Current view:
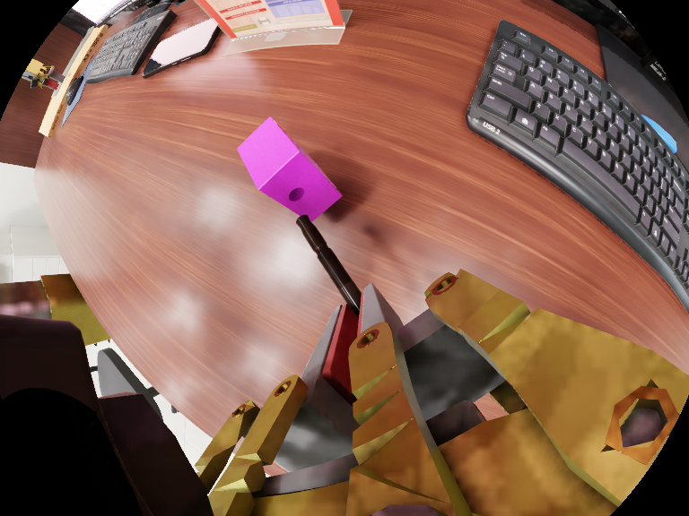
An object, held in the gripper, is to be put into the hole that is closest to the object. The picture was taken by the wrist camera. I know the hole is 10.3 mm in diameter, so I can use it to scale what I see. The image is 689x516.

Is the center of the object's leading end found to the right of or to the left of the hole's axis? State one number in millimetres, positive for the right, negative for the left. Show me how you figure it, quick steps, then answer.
Leading end at x=301, y=218, hole at x=296, y=194
Gap along the axis ≈ 16.6 mm
Pushed straight in, it lands at x=289, y=199
Its miss has a component of 8.8 px to the left
Scale that way ≈ 1.72 px/mm
Offset = 8.8 / 1.72 = 5.1 mm
Final answer: -5.1

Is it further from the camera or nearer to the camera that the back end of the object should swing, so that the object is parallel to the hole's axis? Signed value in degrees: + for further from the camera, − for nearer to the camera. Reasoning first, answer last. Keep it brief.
If it were straight, the object would be seen about 54° from end-on
It's seen about 62° from end-on
Its back end leans 62 - 54 = 8° further from the camera, so its leading end points nearer to the camera
Final answer: -8

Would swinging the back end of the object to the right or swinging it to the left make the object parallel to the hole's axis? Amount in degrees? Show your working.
Leading end at x=301, y=218
50 mm back along its center line: x=352, y=295
If it were straight, that would be at x=350, y=293
The difference has a component of 0.5 px to the right
At about 2.1 px/mm, that's 0.5 / 2.1 = 0.2 mm
Its back end leans asin(0.2 / 50) = 0° that way
Final answer: 0°

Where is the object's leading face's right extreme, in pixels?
x=307, y=214

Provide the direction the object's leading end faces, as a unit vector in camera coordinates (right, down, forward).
[-0.55, -0.79, 0.27]

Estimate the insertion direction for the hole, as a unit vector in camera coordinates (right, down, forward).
[-0.52, -0.76, 0.39]

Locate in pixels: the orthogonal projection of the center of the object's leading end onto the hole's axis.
x=309, y=213

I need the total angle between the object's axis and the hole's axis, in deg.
7
